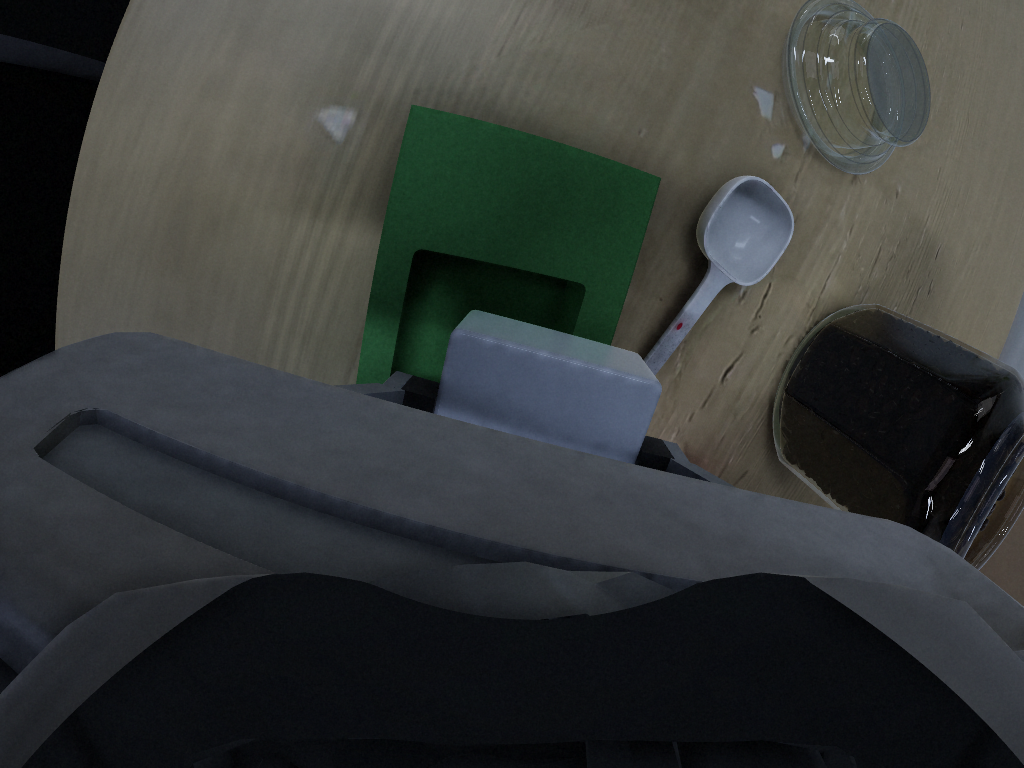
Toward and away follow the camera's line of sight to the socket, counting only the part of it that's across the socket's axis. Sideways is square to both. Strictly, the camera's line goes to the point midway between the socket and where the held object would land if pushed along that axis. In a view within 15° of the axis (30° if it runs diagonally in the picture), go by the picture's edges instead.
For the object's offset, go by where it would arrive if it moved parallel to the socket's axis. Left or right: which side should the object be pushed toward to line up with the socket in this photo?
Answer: left
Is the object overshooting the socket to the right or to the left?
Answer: right
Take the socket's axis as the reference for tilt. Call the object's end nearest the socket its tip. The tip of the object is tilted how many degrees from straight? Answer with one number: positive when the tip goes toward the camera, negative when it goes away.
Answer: -13°
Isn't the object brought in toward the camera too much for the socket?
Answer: No
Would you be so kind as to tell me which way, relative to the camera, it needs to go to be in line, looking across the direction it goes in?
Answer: Toward the camera
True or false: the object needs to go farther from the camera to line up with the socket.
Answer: False
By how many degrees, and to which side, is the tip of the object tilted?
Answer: 12° to the right
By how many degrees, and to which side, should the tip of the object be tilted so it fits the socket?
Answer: 12° to the left
